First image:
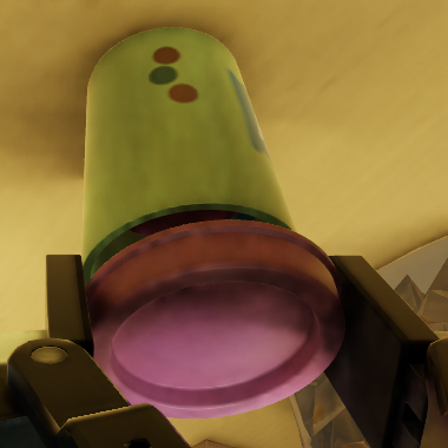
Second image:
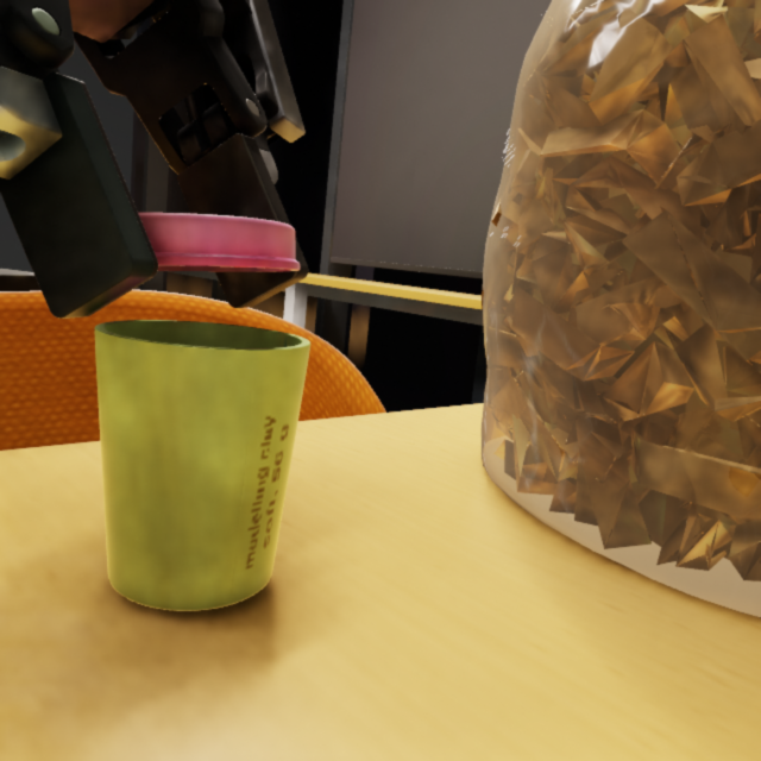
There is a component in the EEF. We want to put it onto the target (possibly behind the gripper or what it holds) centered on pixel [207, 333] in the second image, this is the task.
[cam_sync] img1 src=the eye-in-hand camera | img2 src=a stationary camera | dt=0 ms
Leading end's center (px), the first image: (206, 310)
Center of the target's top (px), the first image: (191, 275)
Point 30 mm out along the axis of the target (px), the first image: (211, 408)
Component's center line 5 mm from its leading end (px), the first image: (210, 332)
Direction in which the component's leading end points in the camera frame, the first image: [-0.04, -0.76, 0.65]
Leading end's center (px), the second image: (186, 268)
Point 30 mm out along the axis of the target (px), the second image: (215, 190)
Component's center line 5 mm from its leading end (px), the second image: (185, 245)
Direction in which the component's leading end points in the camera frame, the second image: [-0.01, 0.99, 0.13]
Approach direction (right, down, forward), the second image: [-0.10, 0.98, 0.17]
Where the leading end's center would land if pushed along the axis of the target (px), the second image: (183, 328)
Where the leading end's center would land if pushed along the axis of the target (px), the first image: (198, 255)
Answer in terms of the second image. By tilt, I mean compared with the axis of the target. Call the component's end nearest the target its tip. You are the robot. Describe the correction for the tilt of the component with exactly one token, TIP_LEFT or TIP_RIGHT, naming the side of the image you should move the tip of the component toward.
TIP_LEFT
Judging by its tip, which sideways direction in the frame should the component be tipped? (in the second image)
Left
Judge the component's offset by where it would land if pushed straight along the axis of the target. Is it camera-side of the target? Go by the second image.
No.
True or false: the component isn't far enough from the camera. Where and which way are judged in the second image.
False
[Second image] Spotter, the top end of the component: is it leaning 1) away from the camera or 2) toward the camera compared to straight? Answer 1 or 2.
1
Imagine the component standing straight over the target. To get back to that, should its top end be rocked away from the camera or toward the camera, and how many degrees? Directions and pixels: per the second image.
Toward the camera, 3 degrees.
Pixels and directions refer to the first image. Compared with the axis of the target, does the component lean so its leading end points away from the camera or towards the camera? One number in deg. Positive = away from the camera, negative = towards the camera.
+6
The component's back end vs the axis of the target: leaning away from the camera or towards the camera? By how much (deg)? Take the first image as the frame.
6° towards
